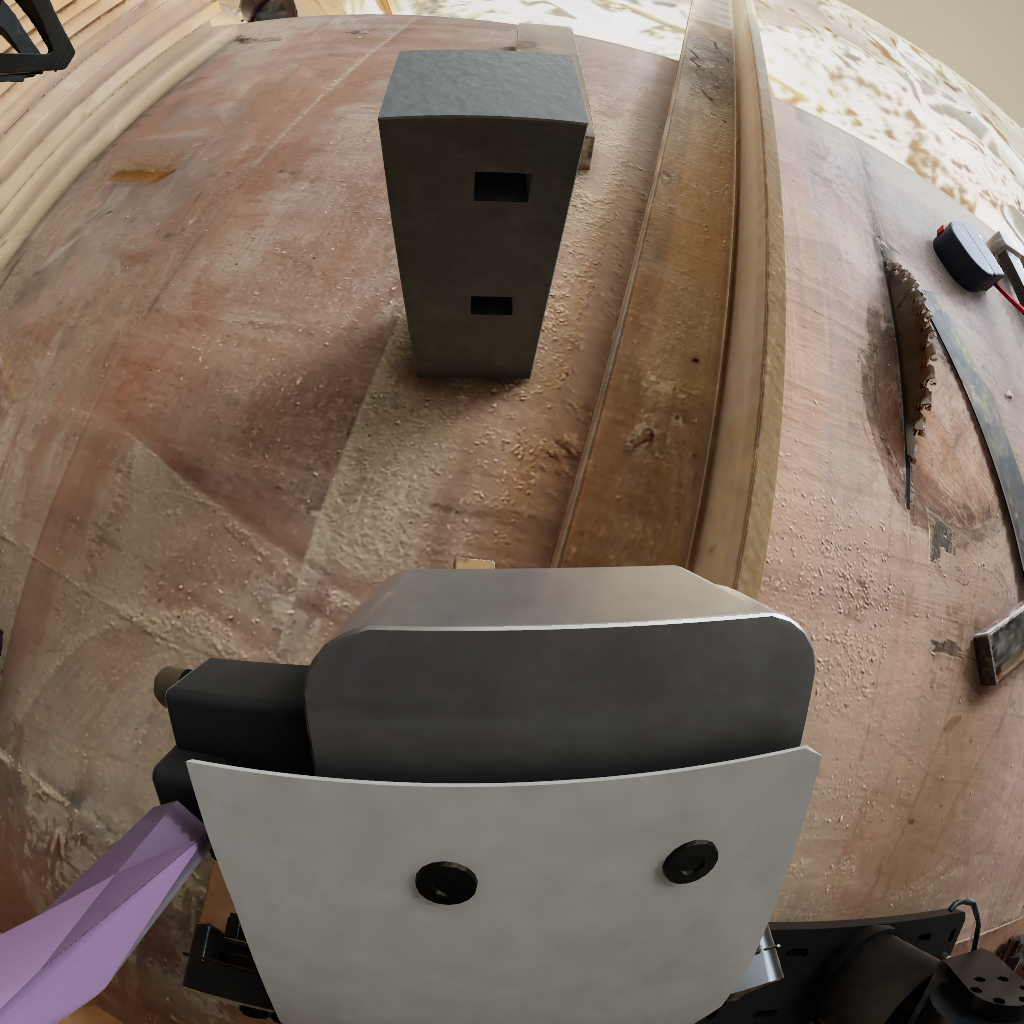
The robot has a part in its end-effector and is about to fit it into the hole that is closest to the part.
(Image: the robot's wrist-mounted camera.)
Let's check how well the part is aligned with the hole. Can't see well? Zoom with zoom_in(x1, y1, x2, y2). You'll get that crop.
zoom_in(240, 230, 710, 700)
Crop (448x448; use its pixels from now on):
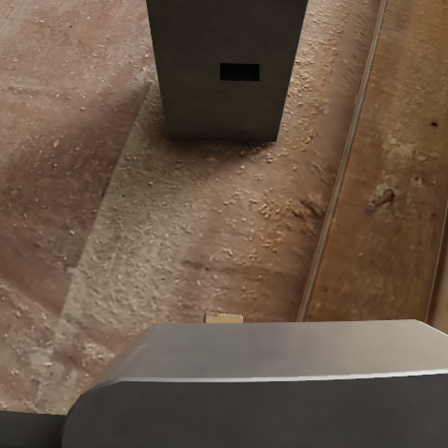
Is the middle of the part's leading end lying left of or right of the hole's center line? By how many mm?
7 mm left
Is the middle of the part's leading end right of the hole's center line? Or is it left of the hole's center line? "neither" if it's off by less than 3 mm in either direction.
Left
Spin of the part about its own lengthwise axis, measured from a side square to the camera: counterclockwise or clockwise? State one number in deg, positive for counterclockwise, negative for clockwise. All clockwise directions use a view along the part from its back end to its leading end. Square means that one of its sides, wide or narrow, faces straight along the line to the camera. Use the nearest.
-6
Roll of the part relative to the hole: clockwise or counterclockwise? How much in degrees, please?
6 degrees clockwise
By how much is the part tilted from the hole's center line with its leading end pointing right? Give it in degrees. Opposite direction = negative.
0
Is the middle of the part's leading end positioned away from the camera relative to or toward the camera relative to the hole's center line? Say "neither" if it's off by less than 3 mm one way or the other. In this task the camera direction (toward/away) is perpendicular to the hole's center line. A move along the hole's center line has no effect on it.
Toward
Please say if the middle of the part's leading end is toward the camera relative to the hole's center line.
Yes
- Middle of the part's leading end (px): (222,314)
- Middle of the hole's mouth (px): (240,72)
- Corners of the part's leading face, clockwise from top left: (204,312), (242,312), (239,317), (203,316)
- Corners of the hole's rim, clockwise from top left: (220,63), (261,64), (259,81), (219,80)
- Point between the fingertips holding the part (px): (224,437)
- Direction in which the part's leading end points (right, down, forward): [-0.02, -0.96, 0.28]
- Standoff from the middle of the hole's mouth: 106 mm
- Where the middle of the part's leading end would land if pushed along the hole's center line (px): (224,56)
